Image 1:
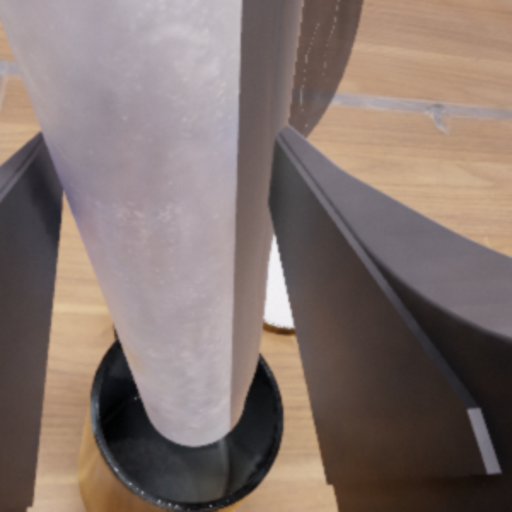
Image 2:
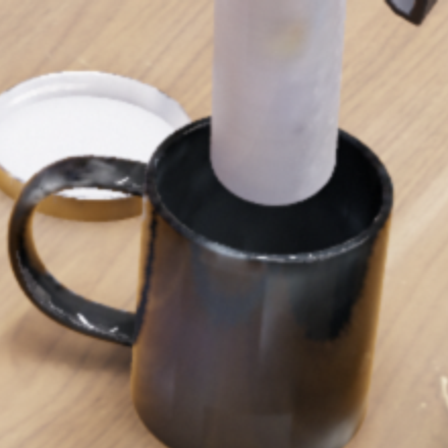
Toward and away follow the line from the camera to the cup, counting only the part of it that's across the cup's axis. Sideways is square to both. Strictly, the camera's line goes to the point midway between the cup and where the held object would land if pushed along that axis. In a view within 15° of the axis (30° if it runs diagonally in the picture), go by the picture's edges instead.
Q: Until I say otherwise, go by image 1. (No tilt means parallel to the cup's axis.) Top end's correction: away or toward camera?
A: away

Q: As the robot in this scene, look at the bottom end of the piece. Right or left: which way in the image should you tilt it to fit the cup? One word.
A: left

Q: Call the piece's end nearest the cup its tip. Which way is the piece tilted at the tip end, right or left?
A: Right

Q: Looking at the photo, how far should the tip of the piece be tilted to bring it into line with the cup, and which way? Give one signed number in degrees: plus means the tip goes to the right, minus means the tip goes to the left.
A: -9°
